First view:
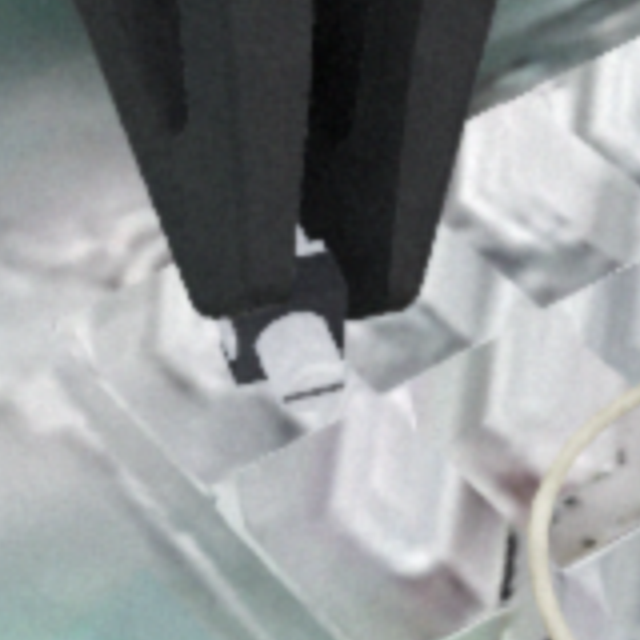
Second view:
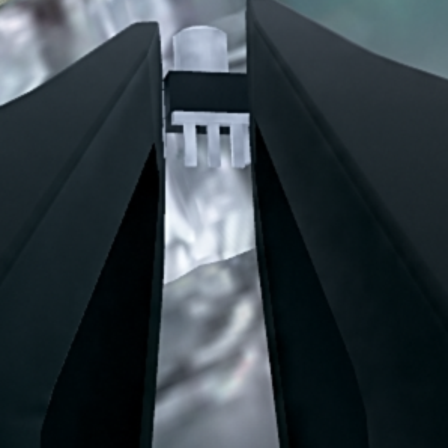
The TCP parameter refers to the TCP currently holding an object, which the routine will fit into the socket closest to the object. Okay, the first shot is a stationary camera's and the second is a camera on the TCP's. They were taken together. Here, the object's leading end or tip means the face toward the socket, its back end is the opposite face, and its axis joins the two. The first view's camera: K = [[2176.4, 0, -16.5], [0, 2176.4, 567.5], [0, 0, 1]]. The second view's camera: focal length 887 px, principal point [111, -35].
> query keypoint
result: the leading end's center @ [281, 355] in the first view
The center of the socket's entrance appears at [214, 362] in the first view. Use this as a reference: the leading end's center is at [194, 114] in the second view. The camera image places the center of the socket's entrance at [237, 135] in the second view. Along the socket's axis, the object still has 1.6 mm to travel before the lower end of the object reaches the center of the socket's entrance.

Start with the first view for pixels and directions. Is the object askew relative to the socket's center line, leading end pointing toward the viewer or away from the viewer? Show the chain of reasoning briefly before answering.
If it were straight, the object would be seen about 46° from end-on
It's seen about 40° from end-on
Its back end leans 46 - 40 = 6° toward the viewer, so its leading end points away from the viewer
Answer: Away
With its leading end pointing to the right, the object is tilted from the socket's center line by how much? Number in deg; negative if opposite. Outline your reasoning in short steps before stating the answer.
Leading end at [281, 355]
10 mm back along its center line: [284, 277]
If it were straight, that would be at [290, 269]
The difference has a component of 5.4 px to the left
At about 11.98 px/mm, that's 5.4 / 11.98 = 0.5 mm
Its back end leans asin(0.5 / 10) = 3° that way, so its leading end points to the right
Answer: 3
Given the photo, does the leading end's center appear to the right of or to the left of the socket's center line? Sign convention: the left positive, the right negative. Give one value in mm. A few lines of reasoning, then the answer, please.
Leading end at [281, 355], socket at [214, 362]
Gap along the axis ≈ 1.6 mm
Pushed straight in, it lands at [279, 367]
Its miss has a component of 66.2 px to the right
Scale that way ≈ 11.38 px/mm
Offset = 66.2 / 11.38 = 5.8 mm
Answer: -5.8
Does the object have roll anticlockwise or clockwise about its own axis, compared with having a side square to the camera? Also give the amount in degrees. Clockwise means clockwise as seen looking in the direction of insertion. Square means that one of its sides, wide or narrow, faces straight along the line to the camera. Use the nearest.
20° anticlockwise
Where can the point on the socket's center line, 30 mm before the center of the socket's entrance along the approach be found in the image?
[235, 86]
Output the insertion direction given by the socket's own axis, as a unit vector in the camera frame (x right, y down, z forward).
[0.02, 0.65, 0.76]
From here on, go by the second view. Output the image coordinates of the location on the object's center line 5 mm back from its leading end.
[203, 103]
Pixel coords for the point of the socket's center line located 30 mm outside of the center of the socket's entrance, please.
[298, 81]
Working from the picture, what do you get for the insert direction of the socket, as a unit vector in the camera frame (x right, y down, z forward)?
[-0.05, 0.34, 0.94]
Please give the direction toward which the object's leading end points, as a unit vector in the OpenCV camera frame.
[-0.13, 0.41, 0.90]
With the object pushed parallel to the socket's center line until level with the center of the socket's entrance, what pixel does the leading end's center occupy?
[192, 117]
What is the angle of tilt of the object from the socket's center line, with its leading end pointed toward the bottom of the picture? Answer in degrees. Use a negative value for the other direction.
5
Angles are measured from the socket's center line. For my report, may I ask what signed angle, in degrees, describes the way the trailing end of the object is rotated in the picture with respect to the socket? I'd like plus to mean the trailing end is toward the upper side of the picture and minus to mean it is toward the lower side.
+5°
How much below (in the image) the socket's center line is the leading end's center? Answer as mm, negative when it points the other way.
-2.2
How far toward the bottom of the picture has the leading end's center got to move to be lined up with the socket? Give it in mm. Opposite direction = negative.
2.2
